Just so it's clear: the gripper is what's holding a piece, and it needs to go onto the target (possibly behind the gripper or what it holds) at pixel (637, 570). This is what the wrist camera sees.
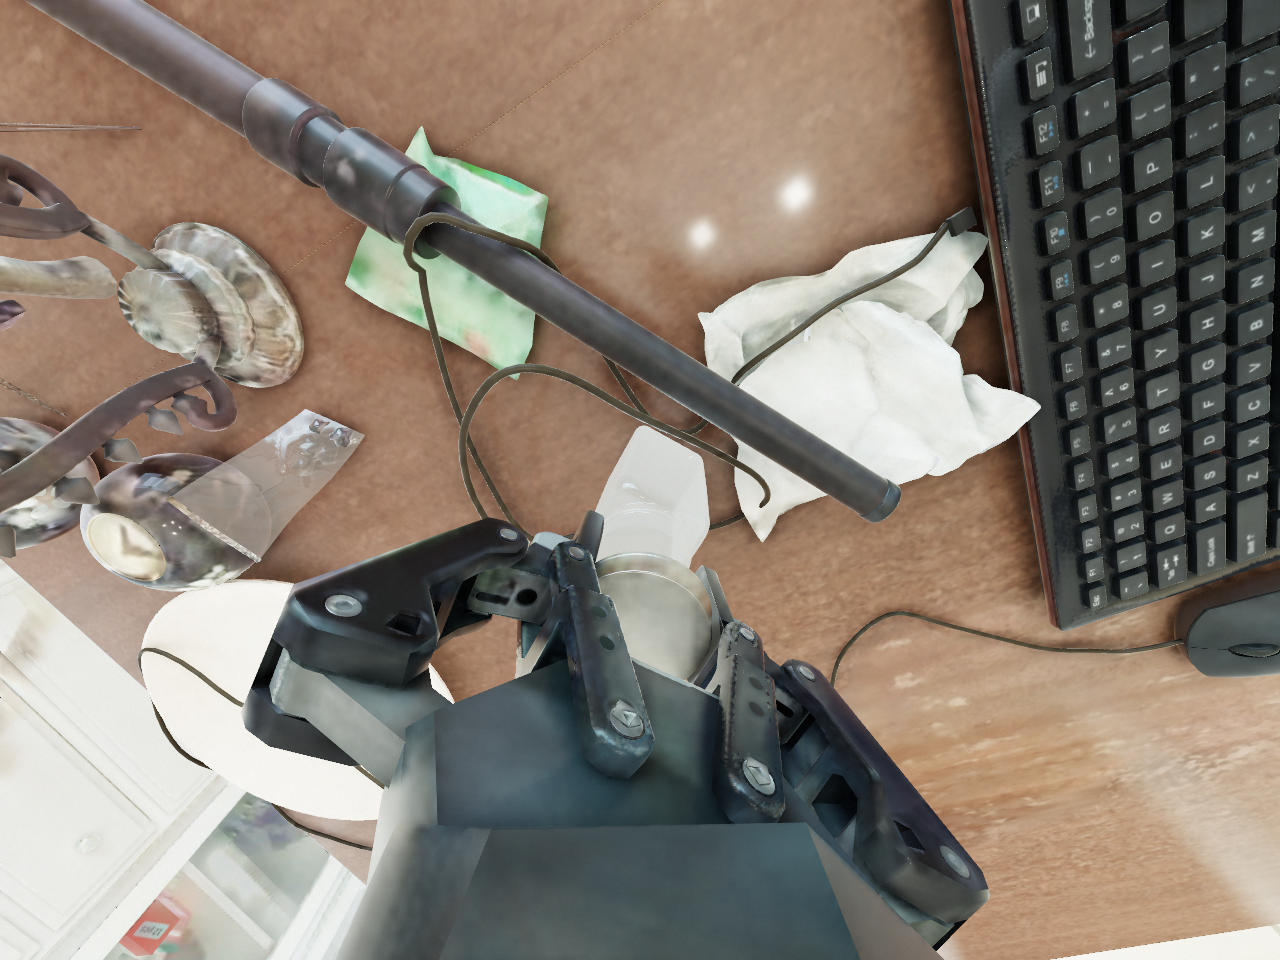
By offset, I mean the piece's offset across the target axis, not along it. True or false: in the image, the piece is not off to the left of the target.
True
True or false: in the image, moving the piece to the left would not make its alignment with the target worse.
True
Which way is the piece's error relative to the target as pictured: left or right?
Right
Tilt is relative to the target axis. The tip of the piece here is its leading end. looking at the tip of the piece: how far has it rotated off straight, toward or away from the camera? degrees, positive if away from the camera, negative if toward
+2°
